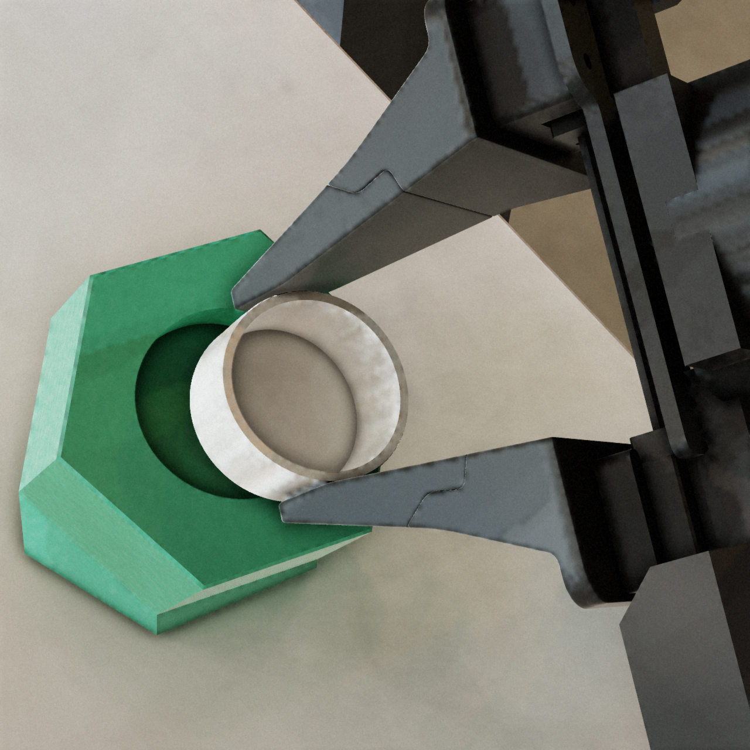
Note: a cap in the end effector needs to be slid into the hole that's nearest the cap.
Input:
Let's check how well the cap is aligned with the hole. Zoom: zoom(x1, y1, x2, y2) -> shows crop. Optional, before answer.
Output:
zoom(20, 180, 450, 610)
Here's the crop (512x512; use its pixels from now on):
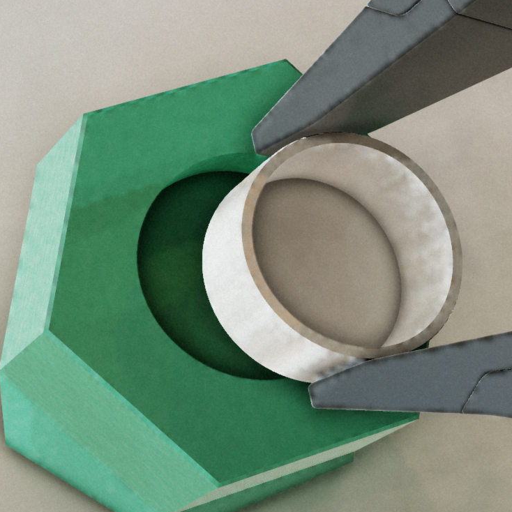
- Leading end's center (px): (303, 278)
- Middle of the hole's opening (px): (253, 266)
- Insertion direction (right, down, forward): [-0.37, 0.25, 0.89]
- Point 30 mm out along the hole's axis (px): (313, 222)
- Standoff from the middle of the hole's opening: 9 mm
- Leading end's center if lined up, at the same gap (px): (271, 253)
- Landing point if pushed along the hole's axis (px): (285, 291)
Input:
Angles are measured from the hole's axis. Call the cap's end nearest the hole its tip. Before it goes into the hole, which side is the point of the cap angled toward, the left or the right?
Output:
It's angled toward the left.
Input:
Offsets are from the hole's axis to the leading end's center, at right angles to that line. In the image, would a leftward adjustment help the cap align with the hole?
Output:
Yes
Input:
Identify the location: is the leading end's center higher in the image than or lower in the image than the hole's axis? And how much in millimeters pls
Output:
Lower, 4 mm
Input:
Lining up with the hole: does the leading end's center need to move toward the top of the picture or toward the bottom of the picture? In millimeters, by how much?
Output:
Up, 4 mm
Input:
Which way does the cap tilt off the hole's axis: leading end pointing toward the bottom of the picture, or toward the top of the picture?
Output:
Down
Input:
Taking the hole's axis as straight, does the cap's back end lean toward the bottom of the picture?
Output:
No
